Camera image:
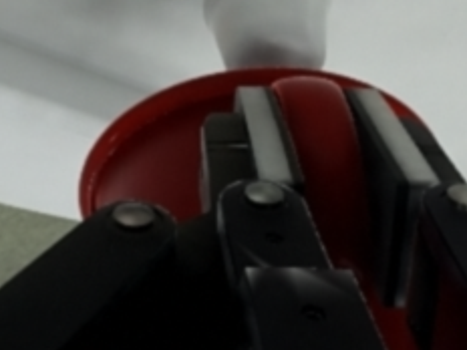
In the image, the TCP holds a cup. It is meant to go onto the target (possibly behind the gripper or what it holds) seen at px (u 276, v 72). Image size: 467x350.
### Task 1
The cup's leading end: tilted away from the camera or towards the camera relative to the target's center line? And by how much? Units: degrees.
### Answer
away, 6.8 deg
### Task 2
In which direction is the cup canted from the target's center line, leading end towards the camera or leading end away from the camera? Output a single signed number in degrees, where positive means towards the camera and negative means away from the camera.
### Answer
-6.8
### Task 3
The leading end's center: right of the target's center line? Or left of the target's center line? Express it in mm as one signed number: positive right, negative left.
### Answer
-8.9
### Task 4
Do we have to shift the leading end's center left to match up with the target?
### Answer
no
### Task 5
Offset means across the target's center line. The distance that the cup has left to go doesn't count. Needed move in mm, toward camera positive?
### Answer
5.5 mm
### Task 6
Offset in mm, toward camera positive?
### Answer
-5.5 mm
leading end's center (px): [258, 189]
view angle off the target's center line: 52.2 deg
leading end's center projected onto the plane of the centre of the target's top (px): [246, 87]
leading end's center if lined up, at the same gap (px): [292, 174]
